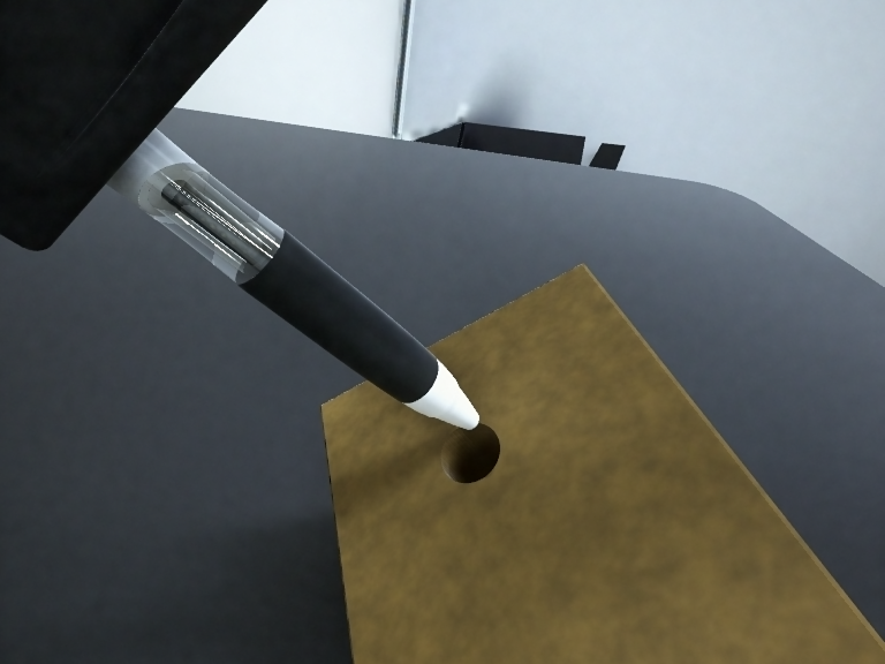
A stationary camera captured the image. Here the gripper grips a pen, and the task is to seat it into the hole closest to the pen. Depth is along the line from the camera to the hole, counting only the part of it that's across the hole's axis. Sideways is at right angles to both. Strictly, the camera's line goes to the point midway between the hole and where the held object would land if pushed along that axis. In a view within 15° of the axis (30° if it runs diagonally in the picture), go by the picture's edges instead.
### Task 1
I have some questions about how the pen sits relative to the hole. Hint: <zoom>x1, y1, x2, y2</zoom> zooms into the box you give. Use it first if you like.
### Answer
<zoom>330, 320, 570, 560</zoom>
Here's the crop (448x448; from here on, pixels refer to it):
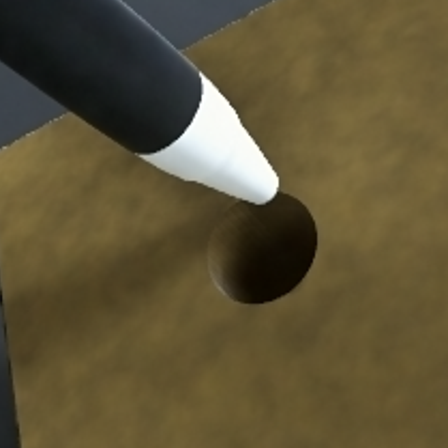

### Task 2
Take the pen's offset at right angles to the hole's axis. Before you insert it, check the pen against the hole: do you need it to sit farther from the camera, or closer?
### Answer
Closer

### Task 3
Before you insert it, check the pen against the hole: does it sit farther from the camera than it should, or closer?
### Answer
Farther

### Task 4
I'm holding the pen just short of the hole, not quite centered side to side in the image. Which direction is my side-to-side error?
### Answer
Rightward.

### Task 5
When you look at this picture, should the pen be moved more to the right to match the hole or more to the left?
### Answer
left
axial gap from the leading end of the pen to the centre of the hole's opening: 2 mm
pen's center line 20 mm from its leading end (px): (150, 99)
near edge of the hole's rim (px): (295, 286)

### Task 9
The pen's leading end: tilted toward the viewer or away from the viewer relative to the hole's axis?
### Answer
toward

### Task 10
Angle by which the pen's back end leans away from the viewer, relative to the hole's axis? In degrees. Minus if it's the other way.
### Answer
9
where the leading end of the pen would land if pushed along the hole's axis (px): (272, 197)
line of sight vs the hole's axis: 32°

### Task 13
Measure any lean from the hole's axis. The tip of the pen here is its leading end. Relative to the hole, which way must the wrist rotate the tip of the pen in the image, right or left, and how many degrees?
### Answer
Left, 8 degrees

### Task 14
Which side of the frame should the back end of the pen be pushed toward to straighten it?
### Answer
Right
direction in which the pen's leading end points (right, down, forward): [0.59, 0.54, 0.60]
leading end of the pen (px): (265, 188)
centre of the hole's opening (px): (260, 245)
